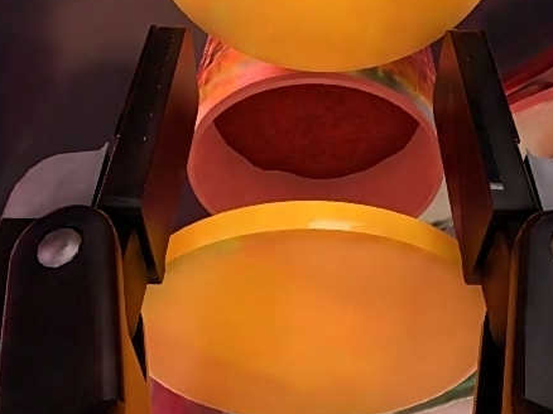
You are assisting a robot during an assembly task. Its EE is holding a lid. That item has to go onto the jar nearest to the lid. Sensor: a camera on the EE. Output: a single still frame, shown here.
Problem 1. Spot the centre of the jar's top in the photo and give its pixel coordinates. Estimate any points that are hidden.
(315, 174)
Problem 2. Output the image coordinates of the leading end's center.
(311, 316)
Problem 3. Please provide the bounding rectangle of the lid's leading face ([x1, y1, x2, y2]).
[127, 201, 493, 398]
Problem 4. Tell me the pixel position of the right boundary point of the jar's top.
(444, 177)
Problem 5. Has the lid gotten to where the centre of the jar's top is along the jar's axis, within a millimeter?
no
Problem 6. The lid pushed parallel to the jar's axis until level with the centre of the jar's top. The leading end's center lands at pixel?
(314, 160)
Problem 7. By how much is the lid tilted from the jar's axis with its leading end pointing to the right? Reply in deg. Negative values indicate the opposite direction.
-1
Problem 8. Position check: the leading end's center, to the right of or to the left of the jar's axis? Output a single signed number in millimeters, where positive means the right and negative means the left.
-0.3
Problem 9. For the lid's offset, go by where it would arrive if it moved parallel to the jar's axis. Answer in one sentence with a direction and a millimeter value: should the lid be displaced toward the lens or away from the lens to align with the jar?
It should be displaced 4.9 mm away from the lens.
